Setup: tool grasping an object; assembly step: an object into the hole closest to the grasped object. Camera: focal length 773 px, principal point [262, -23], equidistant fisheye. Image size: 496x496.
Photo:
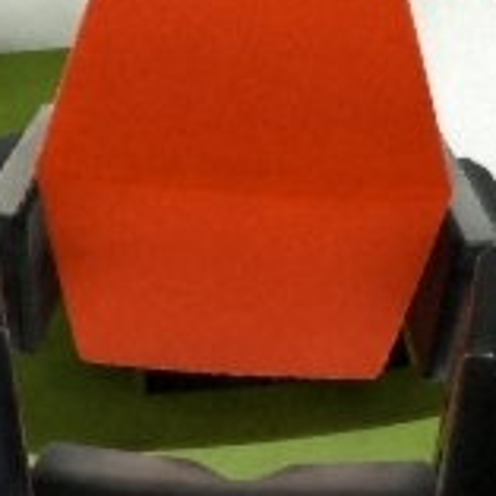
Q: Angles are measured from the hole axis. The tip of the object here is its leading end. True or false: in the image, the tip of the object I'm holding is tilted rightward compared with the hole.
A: False
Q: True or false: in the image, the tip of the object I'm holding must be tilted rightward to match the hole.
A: True
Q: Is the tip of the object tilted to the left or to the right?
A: The tip is tilted to the left.
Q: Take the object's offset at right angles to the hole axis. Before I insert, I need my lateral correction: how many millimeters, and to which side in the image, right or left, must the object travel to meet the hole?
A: 6 mm, right
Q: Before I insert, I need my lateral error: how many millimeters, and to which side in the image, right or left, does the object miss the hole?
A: 6 mm, left
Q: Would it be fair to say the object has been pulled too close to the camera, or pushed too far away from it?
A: pulled
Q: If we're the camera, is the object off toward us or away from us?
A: toward us
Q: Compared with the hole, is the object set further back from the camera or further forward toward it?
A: Further forward
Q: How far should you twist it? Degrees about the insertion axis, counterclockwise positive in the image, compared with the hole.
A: +7
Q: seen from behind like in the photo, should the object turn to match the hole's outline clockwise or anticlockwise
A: anticlockwise
